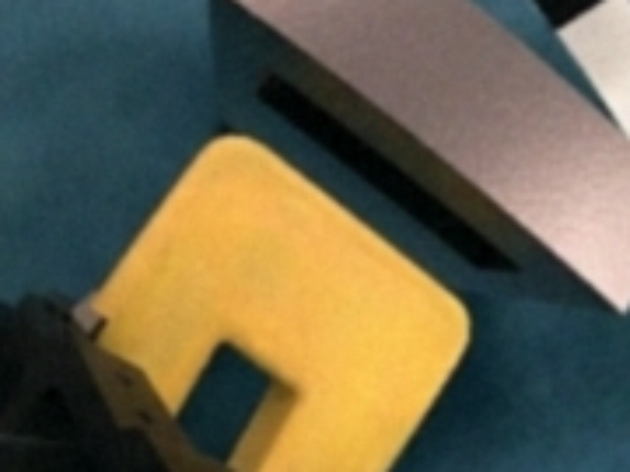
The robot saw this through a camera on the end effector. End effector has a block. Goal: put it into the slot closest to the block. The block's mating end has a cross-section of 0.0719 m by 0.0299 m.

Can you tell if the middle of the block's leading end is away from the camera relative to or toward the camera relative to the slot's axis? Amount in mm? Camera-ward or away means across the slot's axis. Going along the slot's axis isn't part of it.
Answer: Unclear from this view: somewhere between 5 mm toward and 10 mm away. I'd look again from closer, or from another side.

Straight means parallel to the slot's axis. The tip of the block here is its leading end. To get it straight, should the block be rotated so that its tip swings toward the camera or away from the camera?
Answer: Toward the camera

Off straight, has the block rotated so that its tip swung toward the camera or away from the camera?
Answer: Away from the camera
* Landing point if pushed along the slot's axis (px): (382, 176)
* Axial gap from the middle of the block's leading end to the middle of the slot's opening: 15 mm

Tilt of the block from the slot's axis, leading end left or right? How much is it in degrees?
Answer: Left, 1.2°

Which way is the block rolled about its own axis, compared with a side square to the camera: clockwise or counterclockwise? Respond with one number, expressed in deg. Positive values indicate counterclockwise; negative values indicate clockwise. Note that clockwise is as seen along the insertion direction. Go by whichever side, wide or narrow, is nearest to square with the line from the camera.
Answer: -11.0
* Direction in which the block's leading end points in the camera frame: [0.58, -0.80, 0.16]
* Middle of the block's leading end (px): (344, 227)
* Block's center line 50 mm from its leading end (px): (215, 406)
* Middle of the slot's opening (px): (383, 177)
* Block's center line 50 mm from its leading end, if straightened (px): (213, 401)

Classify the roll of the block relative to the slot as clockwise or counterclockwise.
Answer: Clockwise
